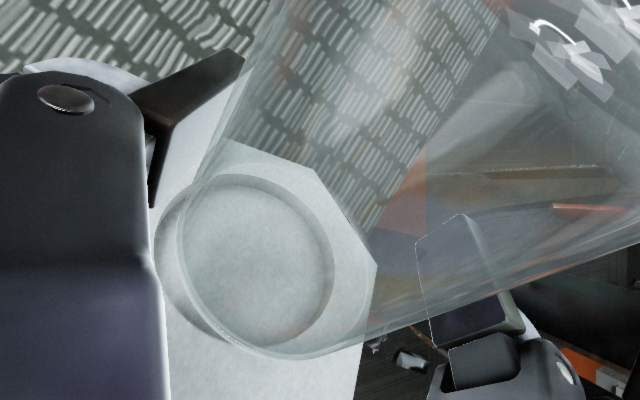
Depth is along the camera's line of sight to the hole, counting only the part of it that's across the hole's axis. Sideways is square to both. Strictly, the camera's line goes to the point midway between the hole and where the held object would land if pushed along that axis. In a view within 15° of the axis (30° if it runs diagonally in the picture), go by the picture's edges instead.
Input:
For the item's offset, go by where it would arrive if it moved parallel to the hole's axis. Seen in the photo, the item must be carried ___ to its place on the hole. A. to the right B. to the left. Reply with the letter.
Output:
B
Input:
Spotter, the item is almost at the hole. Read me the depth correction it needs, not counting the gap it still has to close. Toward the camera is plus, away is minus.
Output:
-6 mm
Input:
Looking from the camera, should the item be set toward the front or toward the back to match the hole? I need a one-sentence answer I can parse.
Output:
It should be set toward the back.
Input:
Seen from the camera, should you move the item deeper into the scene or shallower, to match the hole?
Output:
Deeper
